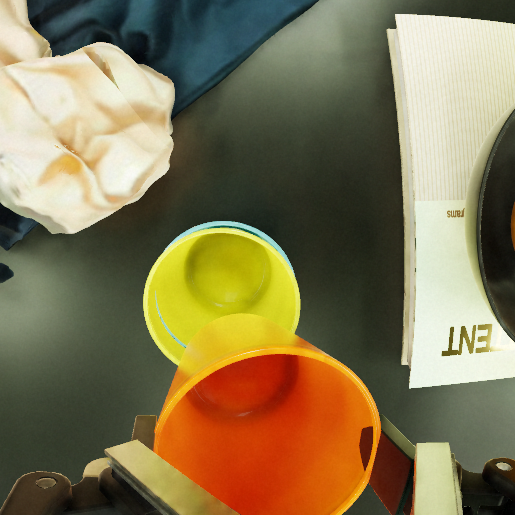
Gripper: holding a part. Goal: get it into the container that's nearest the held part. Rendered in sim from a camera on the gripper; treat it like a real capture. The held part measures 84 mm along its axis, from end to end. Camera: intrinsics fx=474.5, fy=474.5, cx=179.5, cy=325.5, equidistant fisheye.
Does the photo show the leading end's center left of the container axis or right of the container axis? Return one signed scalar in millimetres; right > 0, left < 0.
11.6
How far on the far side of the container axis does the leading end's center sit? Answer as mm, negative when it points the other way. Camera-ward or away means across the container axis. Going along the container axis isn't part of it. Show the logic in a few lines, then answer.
Leading end at [238, 367], container at [221, 307]
Gap along the axis ≈ 11.2 mm
Pushed straight in, it lands at [239, 358]
Its miss has a component of 49.0 px away from the camera
Scale that way ≈ 1.89 px/mm
Offset = 49.0 / 1.89 = 25.9 mm
Final answer: 25.9
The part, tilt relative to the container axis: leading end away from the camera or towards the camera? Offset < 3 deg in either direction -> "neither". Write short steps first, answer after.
Leading end at [238, 367]
50 mm back along its center line: [254, 414]
If it were straight, that would be at [236, 420]
The difference has a component of 7.7 px towards the camera
At about 2.22 px/mm, that's 7.7 / 2.22 = 3.5 mm
Its back end leans asin(3.5 / 50) = 4° that way, so its leading end points away from the camera
Final answer: Away
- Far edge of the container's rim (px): [214, 375]
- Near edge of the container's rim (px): [227, 232]
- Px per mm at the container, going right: 2.0
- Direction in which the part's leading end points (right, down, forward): [-0.01, -0.28, 0.96]
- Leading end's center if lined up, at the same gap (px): [219, 314]
